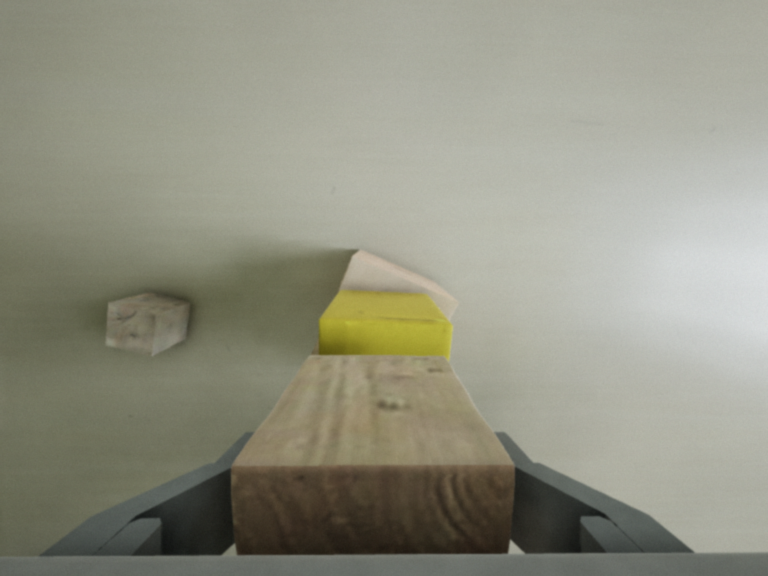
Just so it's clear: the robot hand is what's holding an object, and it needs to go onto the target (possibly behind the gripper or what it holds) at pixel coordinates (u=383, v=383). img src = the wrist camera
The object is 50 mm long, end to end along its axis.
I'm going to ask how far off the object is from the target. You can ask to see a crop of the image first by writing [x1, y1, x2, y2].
[240, 156, 660, 576]
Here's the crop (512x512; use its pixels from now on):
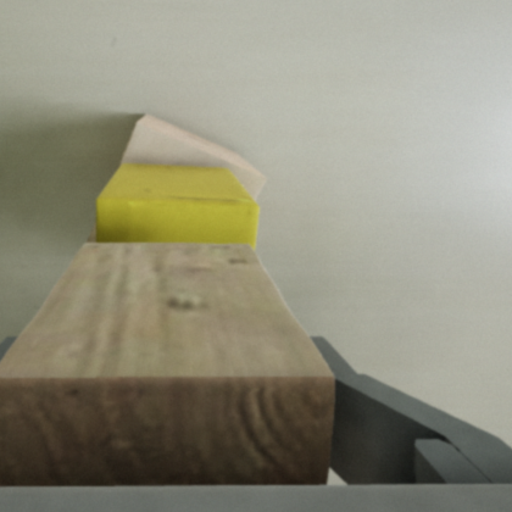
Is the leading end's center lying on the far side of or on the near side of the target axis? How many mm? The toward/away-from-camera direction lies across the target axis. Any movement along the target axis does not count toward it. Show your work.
Leading end at (166, 318), target at (174, 276)
Gap along the axis ≈ 21.5 mm
Pushed straight on, it lands at (167, 279)
Its miss has a component of 2.2 px to the far side
Scale that way ≈ 2.4 px/mm
Offset = 2.2 / 2.4 = 0.9 mm
=> 0.9 mm to the far side
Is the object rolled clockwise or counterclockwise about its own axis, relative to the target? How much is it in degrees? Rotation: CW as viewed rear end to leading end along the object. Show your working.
Across its leading end, its midline runs from (86, 318) to (246, 318)
Matched to the target, that would run from (86, 315) to (246, 321)
So it's rolled about 2° counterclockwise
=> 2° counterclockwise
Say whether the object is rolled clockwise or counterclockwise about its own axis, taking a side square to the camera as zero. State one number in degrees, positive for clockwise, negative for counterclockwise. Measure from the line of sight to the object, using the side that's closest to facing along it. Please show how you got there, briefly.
Across its leading end, its midline runs from (86, 318) to (246, 318)
Square to the camera, that would run from (86, 317) to (246, 319)
So it's rolled about 1° counterclockwise
=> -1
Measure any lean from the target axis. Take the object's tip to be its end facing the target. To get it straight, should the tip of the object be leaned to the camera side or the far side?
Lean it 4° to the camera side.
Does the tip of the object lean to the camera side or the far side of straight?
It leans to the far side, by 4°.
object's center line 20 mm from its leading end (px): (165, 369)
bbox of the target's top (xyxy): [94, 198, 261, 347]
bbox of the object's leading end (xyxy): [84, 241, 249, 391]
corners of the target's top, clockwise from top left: (94, 198), (261, 205), (245, 347), (94, 342)
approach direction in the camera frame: [-0.02, -0.20, 0.98]
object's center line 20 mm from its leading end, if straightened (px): (165, 375)
